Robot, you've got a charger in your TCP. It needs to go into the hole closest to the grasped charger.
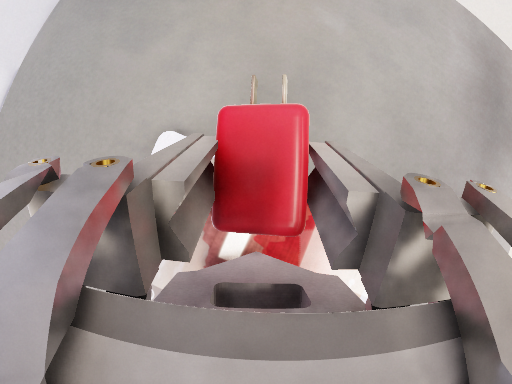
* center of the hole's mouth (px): (259, 294)
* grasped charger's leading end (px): (259, 231)
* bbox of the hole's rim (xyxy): [206, 281, 314, 307]
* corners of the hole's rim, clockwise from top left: (216, 281), (301, 283), (314, 307), (206, 306)
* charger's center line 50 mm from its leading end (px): (264, 107)
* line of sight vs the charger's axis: 80 deg
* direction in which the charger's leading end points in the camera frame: [-0.04, 1.00, 0.02]
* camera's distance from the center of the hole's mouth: 10.9 cm
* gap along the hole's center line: 25 mm
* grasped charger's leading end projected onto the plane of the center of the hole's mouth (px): (258, 291)
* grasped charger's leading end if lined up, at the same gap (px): (261, 233)

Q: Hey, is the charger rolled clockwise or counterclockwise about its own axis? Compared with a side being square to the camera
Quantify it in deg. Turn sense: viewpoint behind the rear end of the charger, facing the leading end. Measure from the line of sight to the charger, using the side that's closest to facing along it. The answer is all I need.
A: clockwise, 11 deg

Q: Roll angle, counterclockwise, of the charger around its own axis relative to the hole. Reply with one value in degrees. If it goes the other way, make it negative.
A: -13

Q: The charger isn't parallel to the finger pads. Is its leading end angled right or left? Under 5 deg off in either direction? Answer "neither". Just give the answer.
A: neither

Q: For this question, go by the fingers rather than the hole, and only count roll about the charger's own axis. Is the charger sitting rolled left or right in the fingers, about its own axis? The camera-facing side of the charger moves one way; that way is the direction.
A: left

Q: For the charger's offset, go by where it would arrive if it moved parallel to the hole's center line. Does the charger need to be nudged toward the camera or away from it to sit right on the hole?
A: Toward it

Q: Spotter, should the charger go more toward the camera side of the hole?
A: Yes
